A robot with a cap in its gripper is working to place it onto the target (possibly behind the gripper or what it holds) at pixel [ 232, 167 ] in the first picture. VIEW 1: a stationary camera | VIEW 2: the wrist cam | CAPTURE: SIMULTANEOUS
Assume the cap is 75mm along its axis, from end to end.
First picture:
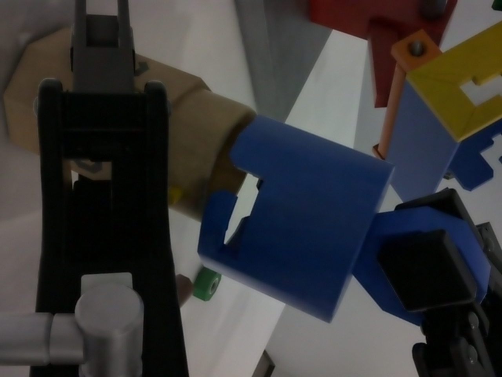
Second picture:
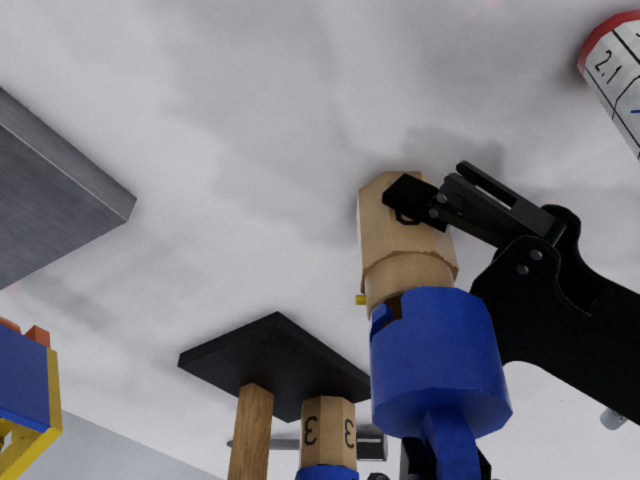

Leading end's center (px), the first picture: (236, 190)
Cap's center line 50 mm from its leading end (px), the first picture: (393, 255)
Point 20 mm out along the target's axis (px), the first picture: (291, 192)
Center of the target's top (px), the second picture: (412, 315)
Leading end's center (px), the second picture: (428, 321)
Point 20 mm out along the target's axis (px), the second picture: (417, 358)
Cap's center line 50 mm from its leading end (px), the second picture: (444, 444)
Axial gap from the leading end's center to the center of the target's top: 4.6 mm
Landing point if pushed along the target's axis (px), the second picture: (426, 312)
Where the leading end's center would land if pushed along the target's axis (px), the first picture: (223, 184)
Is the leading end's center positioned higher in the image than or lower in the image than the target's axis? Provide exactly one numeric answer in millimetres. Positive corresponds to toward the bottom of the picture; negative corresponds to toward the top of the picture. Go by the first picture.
+5.9
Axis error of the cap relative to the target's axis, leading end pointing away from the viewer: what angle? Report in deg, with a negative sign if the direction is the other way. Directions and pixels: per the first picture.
-1
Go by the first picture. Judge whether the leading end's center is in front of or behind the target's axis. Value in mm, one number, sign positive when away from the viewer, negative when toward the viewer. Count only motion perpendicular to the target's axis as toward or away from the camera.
-2.2
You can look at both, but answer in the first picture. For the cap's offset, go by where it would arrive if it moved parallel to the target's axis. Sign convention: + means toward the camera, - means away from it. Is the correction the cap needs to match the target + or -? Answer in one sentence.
The correction is -.
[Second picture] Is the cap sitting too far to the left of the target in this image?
No
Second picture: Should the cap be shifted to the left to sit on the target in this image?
Yes
